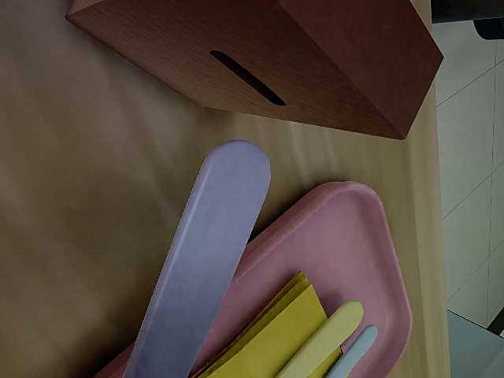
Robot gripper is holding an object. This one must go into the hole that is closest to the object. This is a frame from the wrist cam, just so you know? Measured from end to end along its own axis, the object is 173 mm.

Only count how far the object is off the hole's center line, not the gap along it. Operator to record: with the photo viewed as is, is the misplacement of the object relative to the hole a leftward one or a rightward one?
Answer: Rightward

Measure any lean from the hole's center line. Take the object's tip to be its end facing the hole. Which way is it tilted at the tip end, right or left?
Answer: left

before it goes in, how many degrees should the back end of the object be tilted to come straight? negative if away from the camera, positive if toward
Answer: -3°
